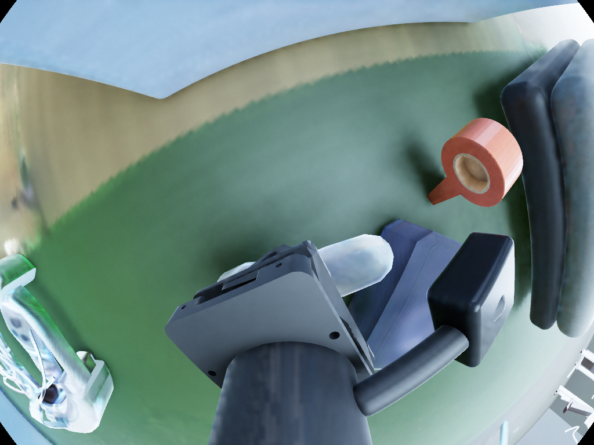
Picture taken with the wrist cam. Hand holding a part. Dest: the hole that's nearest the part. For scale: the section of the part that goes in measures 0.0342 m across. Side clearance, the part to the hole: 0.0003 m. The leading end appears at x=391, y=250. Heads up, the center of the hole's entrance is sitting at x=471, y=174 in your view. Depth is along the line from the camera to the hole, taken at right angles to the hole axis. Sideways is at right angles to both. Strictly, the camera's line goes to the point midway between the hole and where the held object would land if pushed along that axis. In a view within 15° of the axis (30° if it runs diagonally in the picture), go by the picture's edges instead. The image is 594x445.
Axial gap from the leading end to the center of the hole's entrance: 101.3 mm
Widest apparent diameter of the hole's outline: 41 px
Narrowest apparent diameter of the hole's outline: 25 px
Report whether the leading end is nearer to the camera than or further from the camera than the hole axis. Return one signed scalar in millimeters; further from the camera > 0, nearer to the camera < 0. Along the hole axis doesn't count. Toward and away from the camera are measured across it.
-5.0
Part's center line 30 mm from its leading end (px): x=350, y=265
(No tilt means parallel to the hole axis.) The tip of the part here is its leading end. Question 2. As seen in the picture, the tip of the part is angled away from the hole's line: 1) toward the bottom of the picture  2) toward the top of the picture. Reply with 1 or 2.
1
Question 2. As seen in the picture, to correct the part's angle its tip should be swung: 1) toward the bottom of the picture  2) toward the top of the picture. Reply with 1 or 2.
2
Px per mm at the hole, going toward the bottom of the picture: 1.2
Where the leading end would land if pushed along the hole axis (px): x=474, y=171
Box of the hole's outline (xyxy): [455, 155, 487, 191]
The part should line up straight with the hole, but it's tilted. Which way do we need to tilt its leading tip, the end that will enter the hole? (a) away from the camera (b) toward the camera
a
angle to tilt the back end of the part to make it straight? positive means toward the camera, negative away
+8°
